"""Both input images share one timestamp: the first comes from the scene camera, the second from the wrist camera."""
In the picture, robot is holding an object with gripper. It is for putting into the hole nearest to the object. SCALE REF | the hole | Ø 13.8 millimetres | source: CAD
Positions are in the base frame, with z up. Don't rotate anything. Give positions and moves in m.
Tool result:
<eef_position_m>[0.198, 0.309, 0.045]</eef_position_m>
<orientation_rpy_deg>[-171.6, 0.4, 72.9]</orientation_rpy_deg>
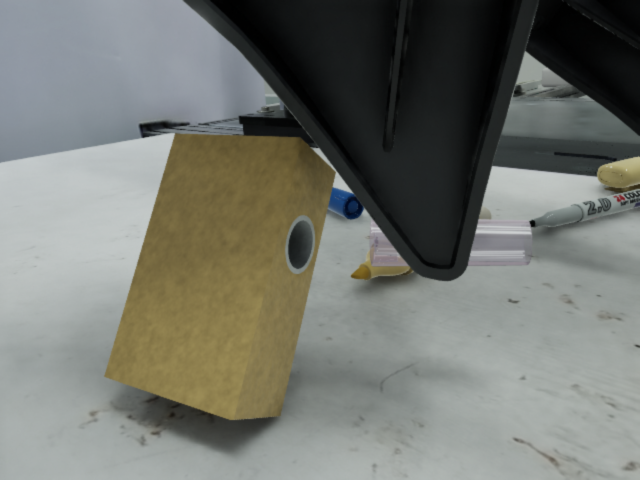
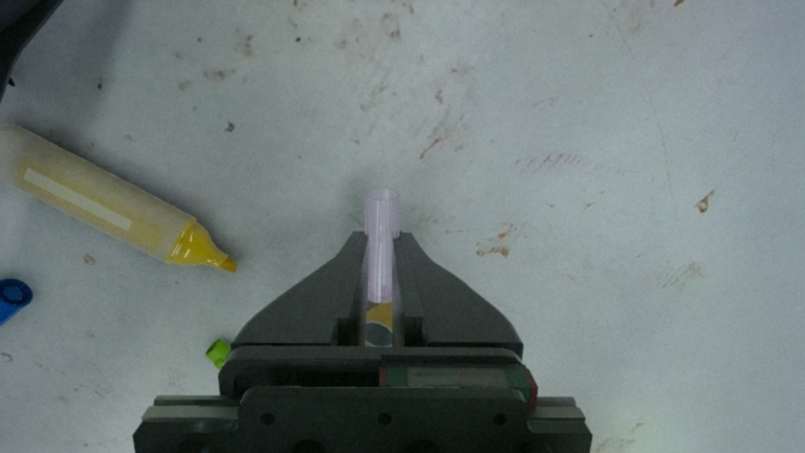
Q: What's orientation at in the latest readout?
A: [-171.6, 0.4, 72.9]
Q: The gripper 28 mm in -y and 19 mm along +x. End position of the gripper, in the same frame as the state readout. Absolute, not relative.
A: [0.217, 0.281, 0.045]
